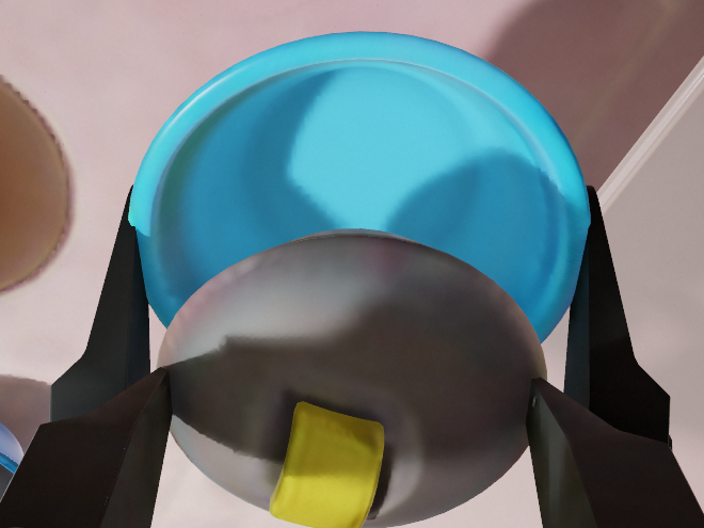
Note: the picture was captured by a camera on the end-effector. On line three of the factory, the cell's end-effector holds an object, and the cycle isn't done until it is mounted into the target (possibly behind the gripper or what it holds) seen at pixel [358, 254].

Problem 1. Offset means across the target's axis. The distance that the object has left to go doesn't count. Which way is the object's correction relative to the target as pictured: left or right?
Right

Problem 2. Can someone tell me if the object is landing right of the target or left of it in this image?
It's landing left of it.

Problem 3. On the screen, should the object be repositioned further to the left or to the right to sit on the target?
It should be repositioned further to the right.

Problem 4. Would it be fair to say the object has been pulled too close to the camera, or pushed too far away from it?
pushed
